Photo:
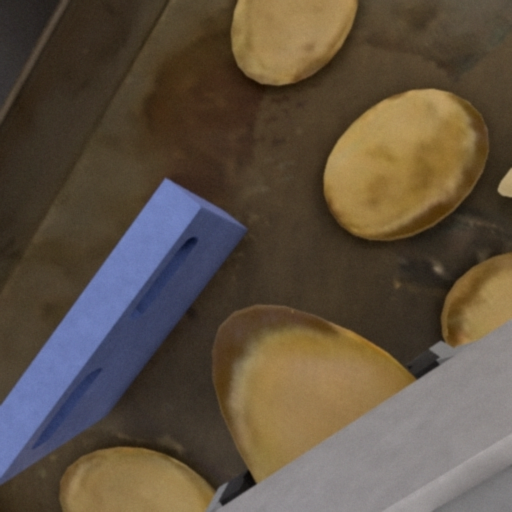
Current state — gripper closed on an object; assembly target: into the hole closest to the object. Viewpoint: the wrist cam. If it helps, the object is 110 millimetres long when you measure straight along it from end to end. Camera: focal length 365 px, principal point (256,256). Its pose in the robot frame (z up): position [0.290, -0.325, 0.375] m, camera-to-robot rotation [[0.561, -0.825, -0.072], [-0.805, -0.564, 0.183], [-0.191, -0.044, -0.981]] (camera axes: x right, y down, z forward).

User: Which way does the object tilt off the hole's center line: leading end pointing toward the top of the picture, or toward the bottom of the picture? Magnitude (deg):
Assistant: 8° up

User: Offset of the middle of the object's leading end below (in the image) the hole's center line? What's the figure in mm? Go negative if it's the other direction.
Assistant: -4.4

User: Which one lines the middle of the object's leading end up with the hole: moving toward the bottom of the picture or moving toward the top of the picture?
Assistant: Down

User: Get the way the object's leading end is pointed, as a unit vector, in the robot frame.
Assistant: [0.18, 0.98, -0.07]

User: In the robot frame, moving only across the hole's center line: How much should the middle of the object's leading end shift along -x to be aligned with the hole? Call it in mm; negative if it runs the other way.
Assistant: 6.7

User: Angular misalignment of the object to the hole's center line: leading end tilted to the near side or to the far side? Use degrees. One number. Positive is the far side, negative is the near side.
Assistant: 2

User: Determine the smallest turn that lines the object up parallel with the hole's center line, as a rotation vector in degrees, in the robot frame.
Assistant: [4, 0, 7]

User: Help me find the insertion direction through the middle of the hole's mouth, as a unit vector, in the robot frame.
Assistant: [0.06, 1.00, 0.00]

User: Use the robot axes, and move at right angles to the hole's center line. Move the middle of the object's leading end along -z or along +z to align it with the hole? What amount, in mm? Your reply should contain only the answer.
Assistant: 7.2 mm -z

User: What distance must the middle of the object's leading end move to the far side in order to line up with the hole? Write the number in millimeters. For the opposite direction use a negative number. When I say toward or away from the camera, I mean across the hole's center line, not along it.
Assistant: 8.8

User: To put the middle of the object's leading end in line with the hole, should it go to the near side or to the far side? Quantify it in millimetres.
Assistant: 8.8 mm to the far side

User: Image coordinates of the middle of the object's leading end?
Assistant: (227,319)

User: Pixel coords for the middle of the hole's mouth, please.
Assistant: (163,278)

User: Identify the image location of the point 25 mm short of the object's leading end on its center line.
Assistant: (271,368)

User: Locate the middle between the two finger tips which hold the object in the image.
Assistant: (339,434)

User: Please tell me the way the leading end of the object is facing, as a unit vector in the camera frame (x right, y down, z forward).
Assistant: [-0.68, -0.70, 0.23]

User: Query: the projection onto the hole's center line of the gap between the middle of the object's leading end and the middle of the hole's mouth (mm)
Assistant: 33.1

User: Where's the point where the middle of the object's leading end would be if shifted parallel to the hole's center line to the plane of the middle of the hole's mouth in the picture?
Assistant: (165,266)
